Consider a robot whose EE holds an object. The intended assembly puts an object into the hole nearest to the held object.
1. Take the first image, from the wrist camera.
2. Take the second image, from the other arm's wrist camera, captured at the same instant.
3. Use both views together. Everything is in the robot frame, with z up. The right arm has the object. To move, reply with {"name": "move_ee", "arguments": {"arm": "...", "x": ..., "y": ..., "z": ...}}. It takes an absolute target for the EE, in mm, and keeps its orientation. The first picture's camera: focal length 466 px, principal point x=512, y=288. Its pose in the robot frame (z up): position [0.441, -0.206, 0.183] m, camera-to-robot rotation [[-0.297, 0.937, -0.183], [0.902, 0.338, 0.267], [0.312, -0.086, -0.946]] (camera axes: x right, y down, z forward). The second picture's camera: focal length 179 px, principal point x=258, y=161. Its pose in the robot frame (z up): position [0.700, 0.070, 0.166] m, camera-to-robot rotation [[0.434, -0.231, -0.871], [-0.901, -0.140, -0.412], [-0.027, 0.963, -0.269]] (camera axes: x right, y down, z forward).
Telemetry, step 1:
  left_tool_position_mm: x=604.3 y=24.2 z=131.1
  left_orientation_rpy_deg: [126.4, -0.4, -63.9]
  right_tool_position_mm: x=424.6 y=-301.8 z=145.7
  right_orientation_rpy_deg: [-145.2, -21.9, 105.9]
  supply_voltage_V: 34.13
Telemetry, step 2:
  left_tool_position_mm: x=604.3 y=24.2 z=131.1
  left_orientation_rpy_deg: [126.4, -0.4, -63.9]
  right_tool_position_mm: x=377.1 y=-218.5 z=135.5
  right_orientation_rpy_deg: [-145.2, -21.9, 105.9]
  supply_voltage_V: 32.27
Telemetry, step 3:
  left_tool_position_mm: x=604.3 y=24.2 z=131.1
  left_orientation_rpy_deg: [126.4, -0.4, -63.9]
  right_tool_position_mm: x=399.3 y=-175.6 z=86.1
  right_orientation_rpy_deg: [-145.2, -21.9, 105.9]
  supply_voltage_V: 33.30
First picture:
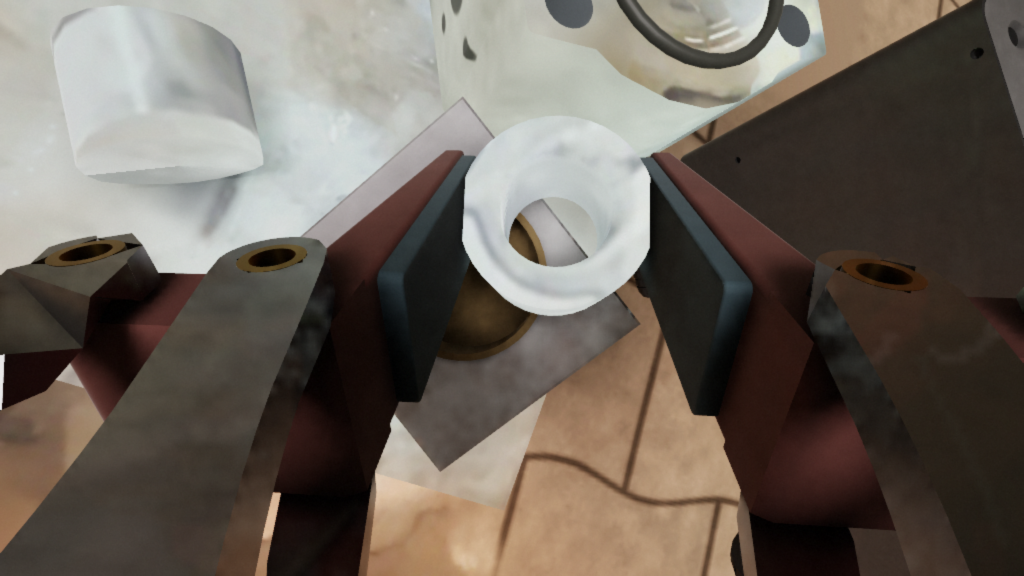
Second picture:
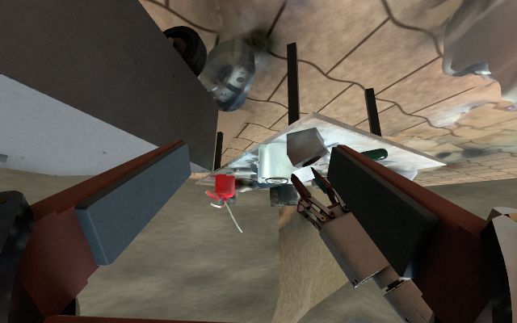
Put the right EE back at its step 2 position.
{"name": "move_ee", "arguments": {"arm": "right", "x": 377.1, "y": -218.5, "z": 135.5}}
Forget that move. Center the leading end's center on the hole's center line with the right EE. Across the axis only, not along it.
{"name": "move_ee", "arguments": {"arm": "right", "x": 414.6, "y": -193.5, "z": 74.9}}
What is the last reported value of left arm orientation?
[126.4, -0.4, -63.9]
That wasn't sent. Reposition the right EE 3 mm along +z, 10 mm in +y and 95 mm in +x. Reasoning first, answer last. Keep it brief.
Now at x=399.3 y=-175.6 z=86.1
Move by x=95.0 y=10.0 z=3.0
x: 399.3 + 95.0 = 494.3
y: -175.6 + 10.0 = -165.6
z: 86.1 + 3.0 = 89.1
Answer: {"name": "move_ee", "arguments": {"arm": "right", "x": 494.3, "y": -165.6, "z": 89.1}}
